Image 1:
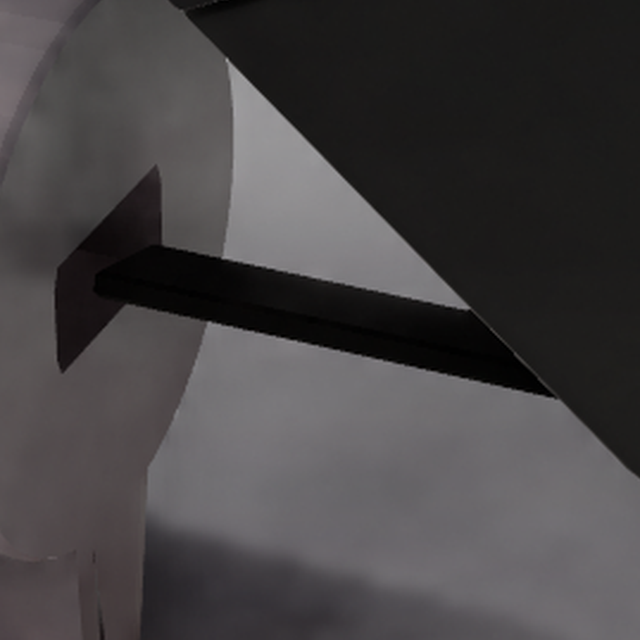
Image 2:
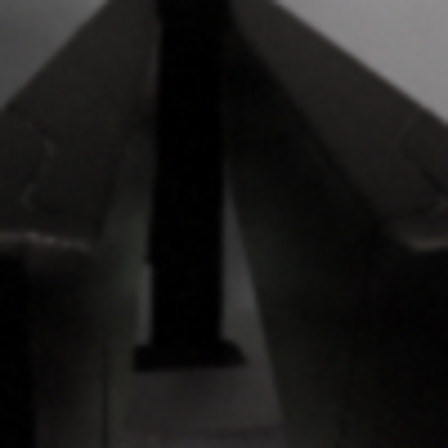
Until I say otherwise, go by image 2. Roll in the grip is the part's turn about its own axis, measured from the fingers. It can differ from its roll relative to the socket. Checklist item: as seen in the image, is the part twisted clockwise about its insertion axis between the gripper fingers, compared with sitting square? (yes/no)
Yes
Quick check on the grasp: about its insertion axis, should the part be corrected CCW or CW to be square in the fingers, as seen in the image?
CCW
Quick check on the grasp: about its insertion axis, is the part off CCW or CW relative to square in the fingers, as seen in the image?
CW
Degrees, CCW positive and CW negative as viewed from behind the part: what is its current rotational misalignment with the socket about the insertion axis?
-18°
